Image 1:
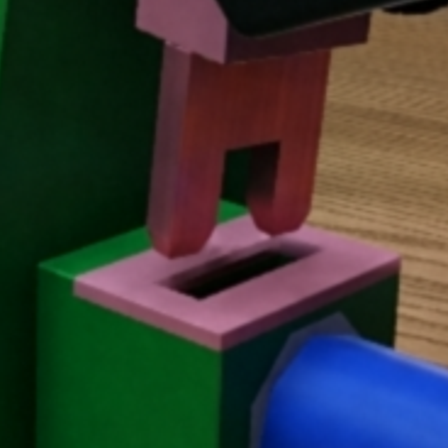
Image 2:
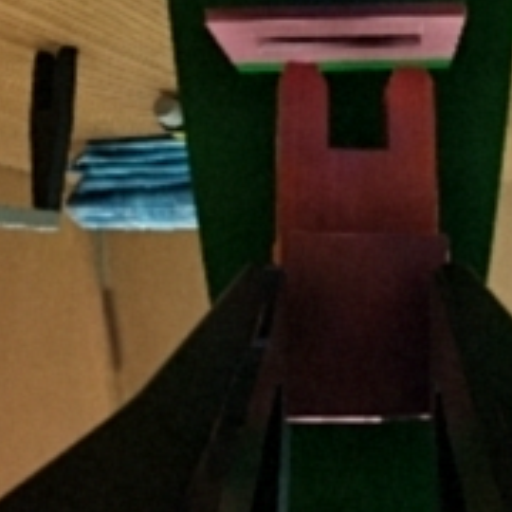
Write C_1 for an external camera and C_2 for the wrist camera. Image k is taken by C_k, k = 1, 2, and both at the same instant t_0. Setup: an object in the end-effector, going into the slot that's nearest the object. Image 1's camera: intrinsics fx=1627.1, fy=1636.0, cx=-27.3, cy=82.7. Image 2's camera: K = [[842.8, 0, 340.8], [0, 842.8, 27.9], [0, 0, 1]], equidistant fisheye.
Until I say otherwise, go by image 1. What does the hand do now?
Swing the object's rear end 3.9 deg left and 2.6 deg farther from the camera, pivoting on its leading end. Turn it 10.1 deg counterclockwise, as seen from its rear end. Shift the object 2 mm right and 1 mm farther from the camera. Then slide it straight in.
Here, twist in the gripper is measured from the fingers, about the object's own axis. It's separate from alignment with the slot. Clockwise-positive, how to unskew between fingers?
-8.5°
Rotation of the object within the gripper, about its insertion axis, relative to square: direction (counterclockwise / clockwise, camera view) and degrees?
clockwise, 8.5°
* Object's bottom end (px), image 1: (227, 241)
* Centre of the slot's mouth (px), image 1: (241, 265)
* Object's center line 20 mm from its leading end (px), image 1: (248, 64)
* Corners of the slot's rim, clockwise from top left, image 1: (159, 282), (279, 236), (319, 249), (200, 297)
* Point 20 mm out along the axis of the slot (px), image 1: (249, 87)
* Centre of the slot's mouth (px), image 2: (338, 42)
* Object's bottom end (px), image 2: (355, 66)
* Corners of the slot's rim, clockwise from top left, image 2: (257, 38), (417, 34), (416, 45), (263, 49)
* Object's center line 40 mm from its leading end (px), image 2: (357, 375)
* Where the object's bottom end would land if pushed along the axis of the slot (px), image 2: (354, 42)
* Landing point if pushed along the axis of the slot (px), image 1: (226, 269)
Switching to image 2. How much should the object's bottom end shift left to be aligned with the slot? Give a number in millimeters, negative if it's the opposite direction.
2
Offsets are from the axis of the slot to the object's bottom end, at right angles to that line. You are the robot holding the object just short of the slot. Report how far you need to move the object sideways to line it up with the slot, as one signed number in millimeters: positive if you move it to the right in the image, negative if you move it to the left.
-2 mm
